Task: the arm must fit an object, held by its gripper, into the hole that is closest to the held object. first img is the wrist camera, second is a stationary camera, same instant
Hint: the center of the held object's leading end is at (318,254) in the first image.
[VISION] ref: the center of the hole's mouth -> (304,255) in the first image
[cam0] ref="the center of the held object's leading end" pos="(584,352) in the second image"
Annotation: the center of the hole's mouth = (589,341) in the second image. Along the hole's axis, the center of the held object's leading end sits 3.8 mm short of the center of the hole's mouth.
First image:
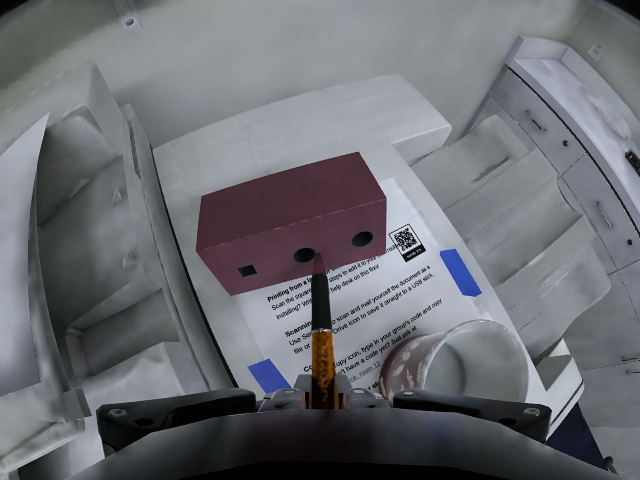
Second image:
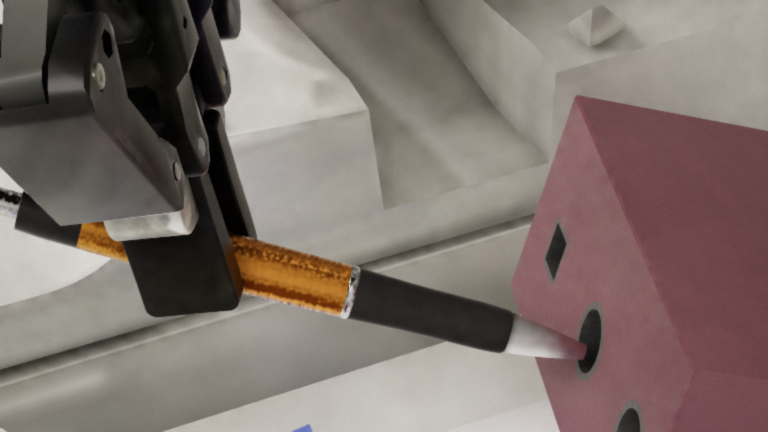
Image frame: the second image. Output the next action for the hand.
Swing the object's back end 5° toward the bottom of the picture and 9° nearer to the camera, pivoting on its leading end. Move the object 2.7 mm toward the top of the picture and 9.0 mm further from the camera. Then guide it straight in.
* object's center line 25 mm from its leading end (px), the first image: (319,287)
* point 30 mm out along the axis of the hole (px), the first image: (313,292)
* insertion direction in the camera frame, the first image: [-0.21, -0.73, 0.65]
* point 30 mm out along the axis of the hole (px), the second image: (466,321)
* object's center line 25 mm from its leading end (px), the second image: (478,325)
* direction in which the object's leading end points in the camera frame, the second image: [0.96, 0.25, 0.09]
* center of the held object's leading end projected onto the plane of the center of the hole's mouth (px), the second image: (600,355)
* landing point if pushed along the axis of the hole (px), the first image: (317,249)
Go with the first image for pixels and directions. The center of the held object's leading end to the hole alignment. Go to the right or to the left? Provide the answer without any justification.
left
